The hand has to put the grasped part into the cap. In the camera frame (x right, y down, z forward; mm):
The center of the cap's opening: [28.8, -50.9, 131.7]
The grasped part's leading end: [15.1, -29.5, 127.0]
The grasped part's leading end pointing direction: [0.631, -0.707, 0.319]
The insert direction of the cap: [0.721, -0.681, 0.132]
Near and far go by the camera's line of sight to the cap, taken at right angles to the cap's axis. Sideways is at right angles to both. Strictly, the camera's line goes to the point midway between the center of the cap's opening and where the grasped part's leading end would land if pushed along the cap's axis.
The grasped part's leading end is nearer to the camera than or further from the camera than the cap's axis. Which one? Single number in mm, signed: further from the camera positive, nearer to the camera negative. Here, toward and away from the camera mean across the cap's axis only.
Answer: -2.1
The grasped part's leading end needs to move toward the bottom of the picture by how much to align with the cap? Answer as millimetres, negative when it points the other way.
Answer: -5.9
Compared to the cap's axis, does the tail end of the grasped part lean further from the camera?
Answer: No
